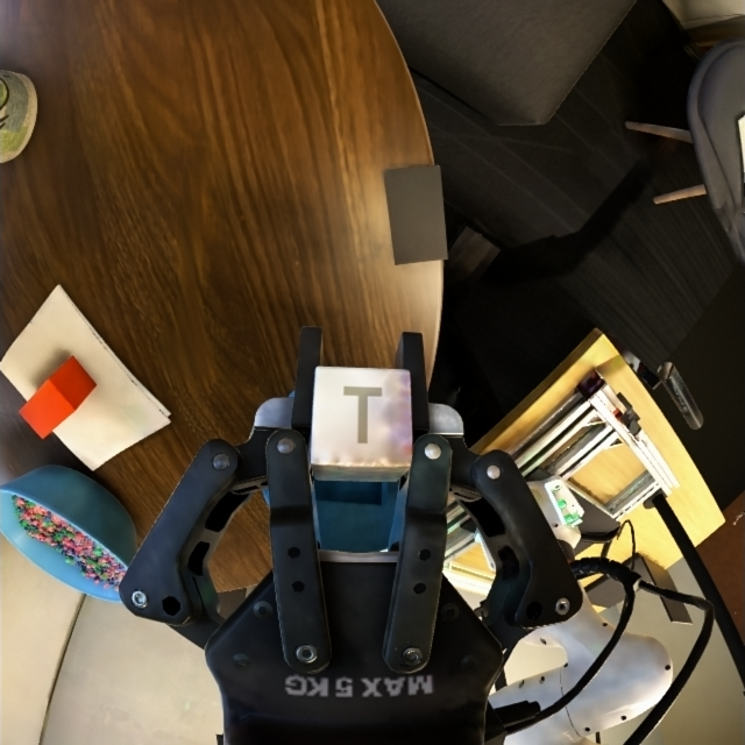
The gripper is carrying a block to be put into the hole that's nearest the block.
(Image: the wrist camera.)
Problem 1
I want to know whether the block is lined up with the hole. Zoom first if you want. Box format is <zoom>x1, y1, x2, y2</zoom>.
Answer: <zoom>290, 370, 470, 550</zoom>
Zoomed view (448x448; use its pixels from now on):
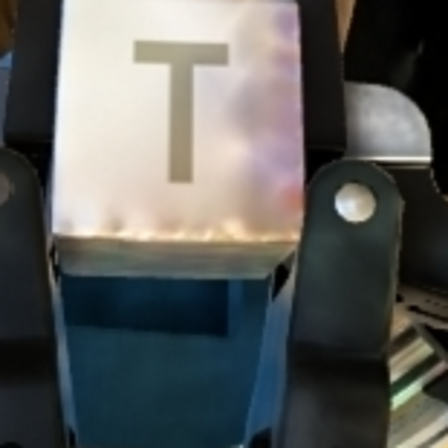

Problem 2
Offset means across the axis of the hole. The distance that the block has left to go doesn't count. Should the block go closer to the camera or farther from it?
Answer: Closer

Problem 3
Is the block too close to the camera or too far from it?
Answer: Too far

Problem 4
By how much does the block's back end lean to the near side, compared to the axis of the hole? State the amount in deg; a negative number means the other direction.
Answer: 10

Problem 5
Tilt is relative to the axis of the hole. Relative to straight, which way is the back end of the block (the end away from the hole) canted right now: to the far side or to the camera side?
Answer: Camera side

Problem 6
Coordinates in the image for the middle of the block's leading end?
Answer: (166, 174)

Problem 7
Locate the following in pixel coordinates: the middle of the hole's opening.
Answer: (150, 238)

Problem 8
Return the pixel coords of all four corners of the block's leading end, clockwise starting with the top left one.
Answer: (70, 72), (264, 78), (268, 279), (61, 275)

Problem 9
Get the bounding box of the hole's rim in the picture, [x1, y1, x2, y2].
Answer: [48, 142, 243, 337]

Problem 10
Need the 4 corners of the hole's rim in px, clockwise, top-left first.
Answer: (66, 142), (243, 159), (240, 337), (48, 322)

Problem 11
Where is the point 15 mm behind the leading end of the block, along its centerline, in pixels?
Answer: (171, 146)

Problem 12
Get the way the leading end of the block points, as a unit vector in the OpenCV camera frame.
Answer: [-0.08, 0.41, 0.91]

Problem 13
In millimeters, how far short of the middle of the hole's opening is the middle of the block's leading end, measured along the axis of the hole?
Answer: 21.2 mm

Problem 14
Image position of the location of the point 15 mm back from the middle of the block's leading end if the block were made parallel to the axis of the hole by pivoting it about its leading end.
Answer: (177, 128)

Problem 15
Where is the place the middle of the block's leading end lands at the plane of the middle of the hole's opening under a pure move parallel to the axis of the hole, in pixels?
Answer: (153, 226)

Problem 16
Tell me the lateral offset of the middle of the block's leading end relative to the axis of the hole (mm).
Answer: 2.2 mm
